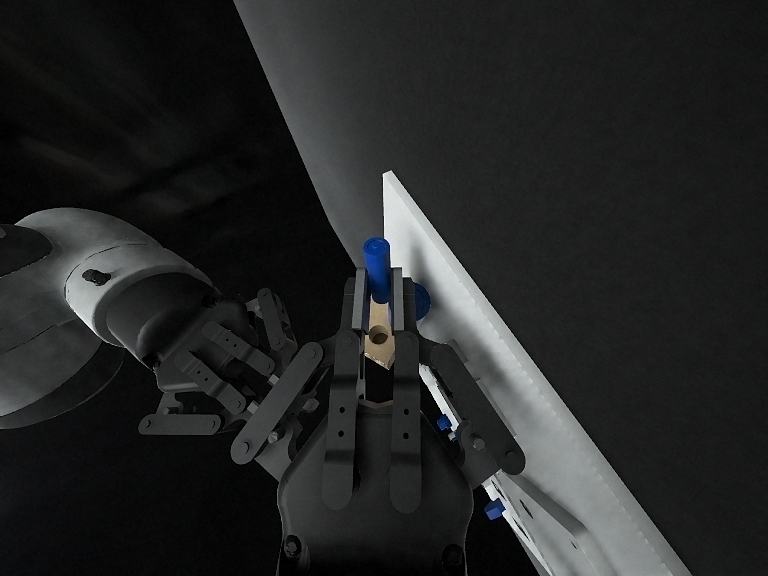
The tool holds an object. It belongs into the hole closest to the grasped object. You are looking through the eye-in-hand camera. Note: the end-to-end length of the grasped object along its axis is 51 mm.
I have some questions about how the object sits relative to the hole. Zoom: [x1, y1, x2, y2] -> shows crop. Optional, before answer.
[310, 200, 450, 340]
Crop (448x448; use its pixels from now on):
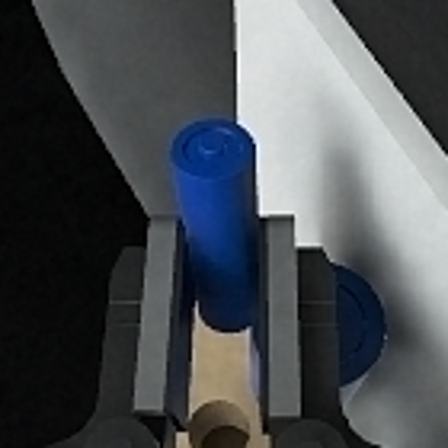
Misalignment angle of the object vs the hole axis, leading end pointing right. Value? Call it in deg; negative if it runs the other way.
-3
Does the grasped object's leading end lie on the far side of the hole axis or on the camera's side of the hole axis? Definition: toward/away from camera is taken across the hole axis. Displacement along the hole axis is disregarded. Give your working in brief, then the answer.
Leading end at (229, 308), hole at (218, 431)
Gap along the axis ≈ 76.2 mm
Pushed straight in, it lands at (249, 405)
Its miss has a component of 16.4 px away from the camera
Scale that way ≈ 3.1 px/mm
Offset = 16.4 / 3.1 = 5.3 mm
Final answer: Far side
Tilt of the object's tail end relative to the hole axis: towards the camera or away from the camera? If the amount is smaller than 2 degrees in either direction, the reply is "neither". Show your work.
If it were straight, the object would be seen about 24° from end-on
It's seen about 32° from end-on
Its tail end leans 32 - 24 = 8° away from the camera, so its leading end points towards the camera
Final answer: Away
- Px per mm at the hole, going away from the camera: 3.1
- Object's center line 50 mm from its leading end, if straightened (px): (204, 181)
